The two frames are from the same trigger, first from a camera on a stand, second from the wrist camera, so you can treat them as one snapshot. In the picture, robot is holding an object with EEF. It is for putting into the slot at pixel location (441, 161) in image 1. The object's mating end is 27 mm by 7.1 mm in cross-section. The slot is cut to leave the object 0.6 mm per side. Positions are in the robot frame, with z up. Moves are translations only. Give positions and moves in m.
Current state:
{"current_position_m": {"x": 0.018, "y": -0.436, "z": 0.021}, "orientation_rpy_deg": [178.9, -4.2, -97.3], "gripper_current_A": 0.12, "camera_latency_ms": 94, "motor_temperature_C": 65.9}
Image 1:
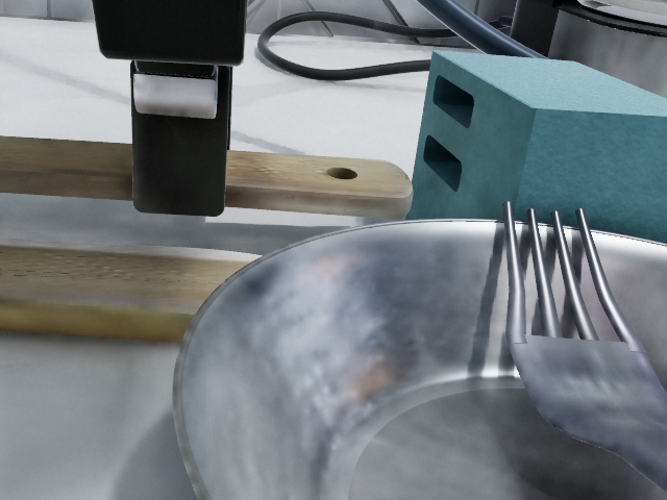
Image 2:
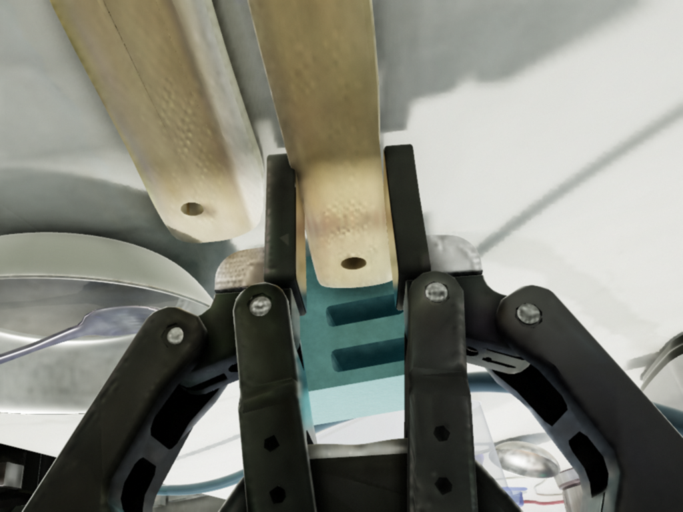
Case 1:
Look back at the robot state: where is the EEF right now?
{"x": 0.018, "y": -0.436, "z": 0.021}
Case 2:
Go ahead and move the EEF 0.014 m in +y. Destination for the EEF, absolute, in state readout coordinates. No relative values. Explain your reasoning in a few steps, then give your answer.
Now at {"x": 0.018, "y": -0.436, "z": 0.021}
Move by {"x": 0.000, "y": 0.014, "z": 0.000}
x: 0.018 + 0.000 = 0.018
y: -0.436 + 0.014 = -0.422
z: 0.021 + 0.000 = 0.021
So: {"x": 0.018, "y": -0.422, "z": 0.021}
